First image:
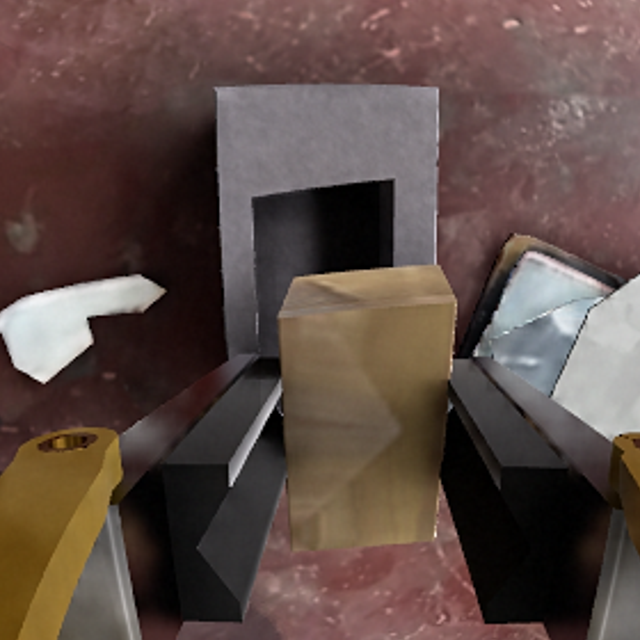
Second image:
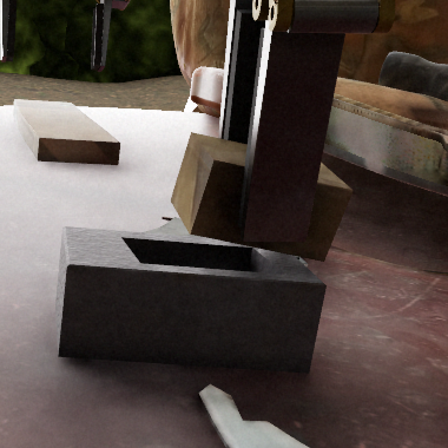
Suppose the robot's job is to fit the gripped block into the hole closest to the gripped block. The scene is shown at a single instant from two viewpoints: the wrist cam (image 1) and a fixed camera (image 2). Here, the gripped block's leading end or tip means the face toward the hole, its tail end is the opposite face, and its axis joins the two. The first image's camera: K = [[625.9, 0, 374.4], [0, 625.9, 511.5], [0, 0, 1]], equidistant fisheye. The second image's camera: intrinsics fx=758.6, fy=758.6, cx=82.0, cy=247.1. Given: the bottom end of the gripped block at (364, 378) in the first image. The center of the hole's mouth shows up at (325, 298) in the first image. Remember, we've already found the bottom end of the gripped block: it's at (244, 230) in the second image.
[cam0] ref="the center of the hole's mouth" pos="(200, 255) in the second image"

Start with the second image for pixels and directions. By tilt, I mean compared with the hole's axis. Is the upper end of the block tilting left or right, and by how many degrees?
Right, 9 degrees

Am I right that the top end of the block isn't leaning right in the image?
No

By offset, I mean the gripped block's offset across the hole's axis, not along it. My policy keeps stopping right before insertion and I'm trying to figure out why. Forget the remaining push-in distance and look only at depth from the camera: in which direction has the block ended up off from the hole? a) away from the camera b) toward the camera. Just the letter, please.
a

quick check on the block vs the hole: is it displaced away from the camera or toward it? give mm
away from the camera, 12 mm

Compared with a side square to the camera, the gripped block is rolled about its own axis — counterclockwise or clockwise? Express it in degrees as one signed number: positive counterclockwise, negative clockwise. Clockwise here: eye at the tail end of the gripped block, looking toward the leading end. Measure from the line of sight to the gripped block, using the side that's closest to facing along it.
+19

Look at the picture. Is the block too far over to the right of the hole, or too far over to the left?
right

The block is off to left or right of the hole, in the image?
Right

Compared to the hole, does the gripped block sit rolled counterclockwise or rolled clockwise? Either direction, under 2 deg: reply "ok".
ok

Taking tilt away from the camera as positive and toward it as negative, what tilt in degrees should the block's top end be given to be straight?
+7°

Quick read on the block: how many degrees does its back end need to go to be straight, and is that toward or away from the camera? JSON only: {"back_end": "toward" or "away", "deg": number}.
{"back_end": "away", "deg": 7}

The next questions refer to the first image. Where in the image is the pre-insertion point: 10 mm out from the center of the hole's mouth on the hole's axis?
(330, 306)

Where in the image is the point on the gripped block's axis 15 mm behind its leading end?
(364, 408)

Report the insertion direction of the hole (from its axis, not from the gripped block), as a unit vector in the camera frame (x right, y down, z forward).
[-0.18, -0.47, 0.86]

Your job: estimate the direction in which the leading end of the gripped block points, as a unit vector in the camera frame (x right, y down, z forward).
[-0.02, -0.58, 0.81]

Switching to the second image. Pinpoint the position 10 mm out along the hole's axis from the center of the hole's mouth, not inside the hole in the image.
(203, 228)

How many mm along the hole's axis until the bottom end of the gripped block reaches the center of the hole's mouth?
9 mm

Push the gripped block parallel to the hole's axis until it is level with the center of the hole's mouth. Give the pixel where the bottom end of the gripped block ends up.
(240, 252)

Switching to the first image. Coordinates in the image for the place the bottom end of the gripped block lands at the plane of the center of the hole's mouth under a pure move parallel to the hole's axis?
(358, 368)
